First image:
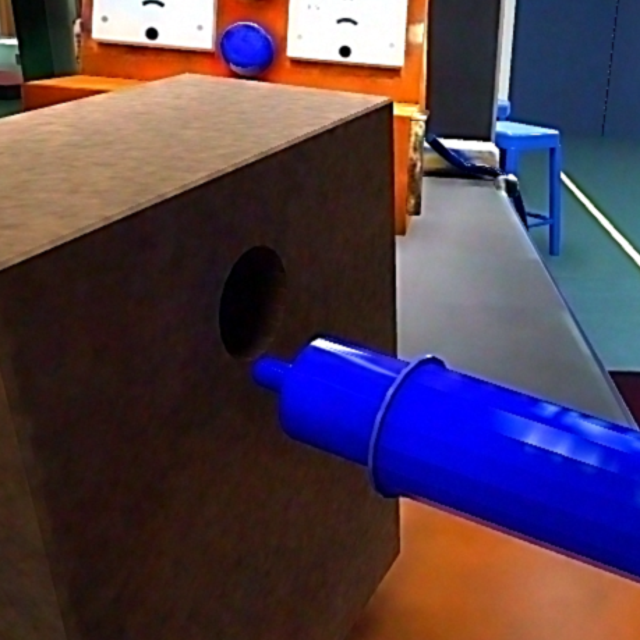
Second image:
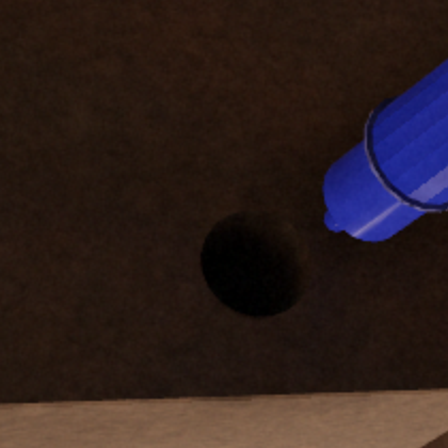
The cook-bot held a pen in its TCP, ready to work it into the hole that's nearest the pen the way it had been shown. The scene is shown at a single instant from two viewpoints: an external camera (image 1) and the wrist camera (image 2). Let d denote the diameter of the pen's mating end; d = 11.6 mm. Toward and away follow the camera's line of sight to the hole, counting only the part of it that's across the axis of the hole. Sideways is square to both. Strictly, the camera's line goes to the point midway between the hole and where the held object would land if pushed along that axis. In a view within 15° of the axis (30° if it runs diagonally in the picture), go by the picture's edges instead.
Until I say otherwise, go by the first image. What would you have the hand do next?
Tilt the pen's tail end 6° up in the image and 6° farther from the camera, pivoting on its leading end. Move the pen 7 mm up in the image and 5 mm farther from the camera. Then push it straight in.

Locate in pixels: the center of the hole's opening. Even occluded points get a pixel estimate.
(255, 303)

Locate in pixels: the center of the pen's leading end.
(255, 368)

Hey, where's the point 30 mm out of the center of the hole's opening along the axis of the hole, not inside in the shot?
(493, 348)

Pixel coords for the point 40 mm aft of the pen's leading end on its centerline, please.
(587, 482)

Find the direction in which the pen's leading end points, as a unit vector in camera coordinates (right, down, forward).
[-0.90, -0.25, 0.34]

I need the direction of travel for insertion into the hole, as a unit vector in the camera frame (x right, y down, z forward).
[-0.96, -0.17, 0.24]

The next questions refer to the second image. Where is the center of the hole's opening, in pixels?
(257, 262)

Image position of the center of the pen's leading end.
(330, 223)

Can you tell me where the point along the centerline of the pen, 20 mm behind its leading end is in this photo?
(418, 158)

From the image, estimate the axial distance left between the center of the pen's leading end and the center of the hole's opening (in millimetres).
5 mm

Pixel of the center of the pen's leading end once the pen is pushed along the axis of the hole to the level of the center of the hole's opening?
(315, 237)

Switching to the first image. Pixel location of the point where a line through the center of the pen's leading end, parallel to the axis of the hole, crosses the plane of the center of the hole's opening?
(218, 360)
